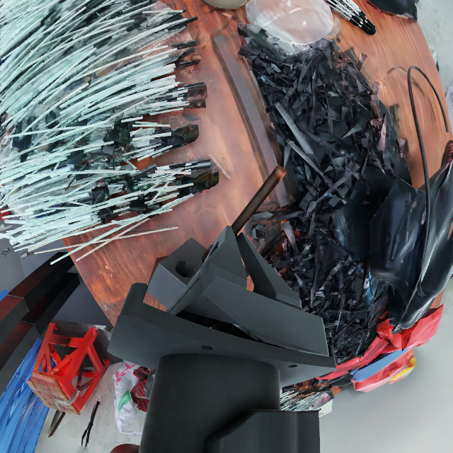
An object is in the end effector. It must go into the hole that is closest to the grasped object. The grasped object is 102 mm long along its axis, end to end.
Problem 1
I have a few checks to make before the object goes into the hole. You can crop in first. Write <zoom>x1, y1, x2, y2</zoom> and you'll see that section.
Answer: <zoom>150, 190, 270, 310</zoom>
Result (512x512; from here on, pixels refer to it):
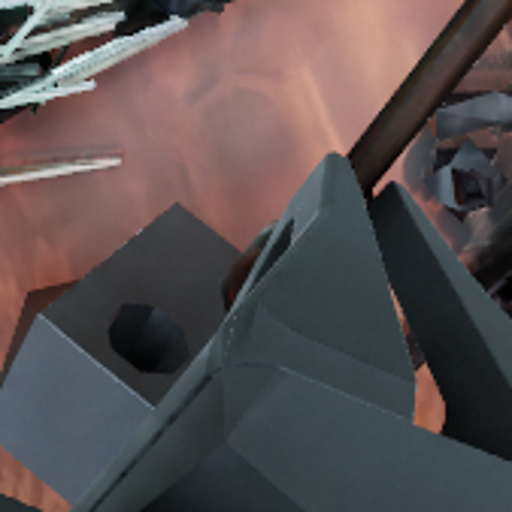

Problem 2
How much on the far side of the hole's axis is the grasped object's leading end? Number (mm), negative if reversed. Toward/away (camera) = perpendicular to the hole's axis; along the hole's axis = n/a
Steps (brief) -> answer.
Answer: Leading end at [249, 309], hole at [148, 338]
Gap along the axis ≈ 26.2 mm
Pushed straight in, it lands at [197, 382]
Its miss has a component of 9.5 px toward the camera
Scale that way ≈ 3.17 px/mm
Offset = 9.5 / 3.17 = 3.0 mm
So: -3.0

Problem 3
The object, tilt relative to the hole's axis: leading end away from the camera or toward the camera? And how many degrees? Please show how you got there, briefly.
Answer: If it were straight, the object would be seen about 50° from end-on
It's seen about 44° from end-on
Its back end leans 50 - 44 = 6° toward the camera, so its leading end points away from the camera
So: away, 6 degrees
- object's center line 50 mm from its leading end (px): [378, 148]
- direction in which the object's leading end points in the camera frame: [-0.49, 0.65, 0.58]
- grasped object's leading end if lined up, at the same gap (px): [196, 262]
